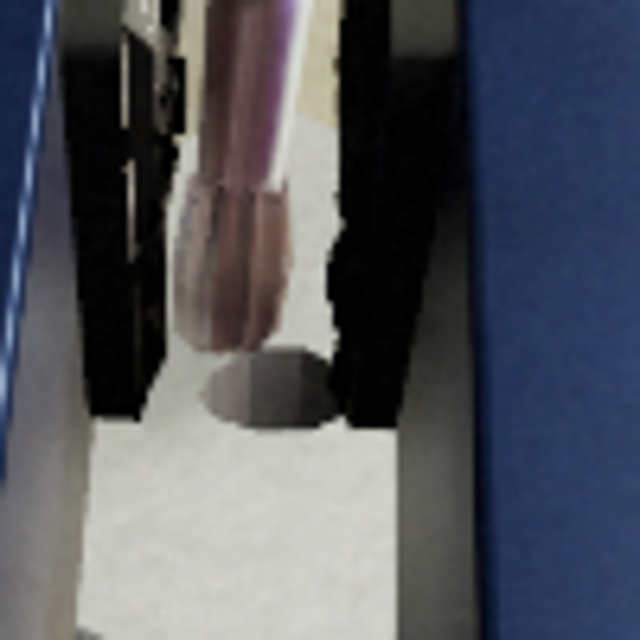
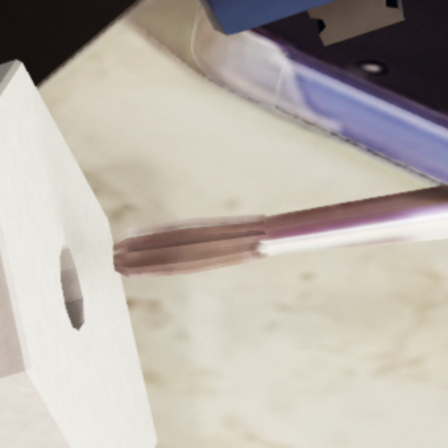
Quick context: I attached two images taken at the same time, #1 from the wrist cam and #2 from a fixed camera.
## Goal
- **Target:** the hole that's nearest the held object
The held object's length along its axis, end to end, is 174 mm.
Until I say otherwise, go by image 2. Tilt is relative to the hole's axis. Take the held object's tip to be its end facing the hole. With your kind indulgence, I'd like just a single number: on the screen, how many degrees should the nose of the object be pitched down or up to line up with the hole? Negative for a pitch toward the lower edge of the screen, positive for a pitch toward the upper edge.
-8°
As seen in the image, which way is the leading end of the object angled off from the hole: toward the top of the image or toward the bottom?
top
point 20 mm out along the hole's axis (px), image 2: (243, 239)
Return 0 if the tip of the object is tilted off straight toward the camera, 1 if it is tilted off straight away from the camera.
0
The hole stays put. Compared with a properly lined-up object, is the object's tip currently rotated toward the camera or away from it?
The tip is rotated 6° toward the camera.
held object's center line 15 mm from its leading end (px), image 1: (232, 195)
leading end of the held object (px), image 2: (113, 255)
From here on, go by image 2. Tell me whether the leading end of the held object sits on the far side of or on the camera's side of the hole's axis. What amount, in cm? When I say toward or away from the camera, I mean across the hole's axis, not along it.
0.34 cm to the far side
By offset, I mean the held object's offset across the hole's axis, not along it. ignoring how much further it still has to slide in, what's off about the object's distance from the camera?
it's too far
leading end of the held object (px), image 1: (225, 346)
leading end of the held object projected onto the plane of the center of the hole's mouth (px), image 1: (224, 381)
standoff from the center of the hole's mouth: 0.48 cm
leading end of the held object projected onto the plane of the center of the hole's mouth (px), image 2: (73, 267)
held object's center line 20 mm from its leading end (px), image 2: (293, 230)
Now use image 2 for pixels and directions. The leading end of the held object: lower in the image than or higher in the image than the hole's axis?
higher
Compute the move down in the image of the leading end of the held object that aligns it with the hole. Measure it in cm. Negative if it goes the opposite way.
0.22
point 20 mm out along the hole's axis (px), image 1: (291, 233)
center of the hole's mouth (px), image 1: (280, 389)
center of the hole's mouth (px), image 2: (72, 289)
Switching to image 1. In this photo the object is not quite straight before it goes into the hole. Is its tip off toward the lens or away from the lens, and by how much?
Toward the lens, 10°
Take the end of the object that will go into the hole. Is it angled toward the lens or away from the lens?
Toward the lens
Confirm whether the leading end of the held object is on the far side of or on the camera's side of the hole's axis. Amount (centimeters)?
0.05 cm to the far side
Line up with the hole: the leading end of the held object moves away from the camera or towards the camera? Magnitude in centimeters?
0.05 cm towards
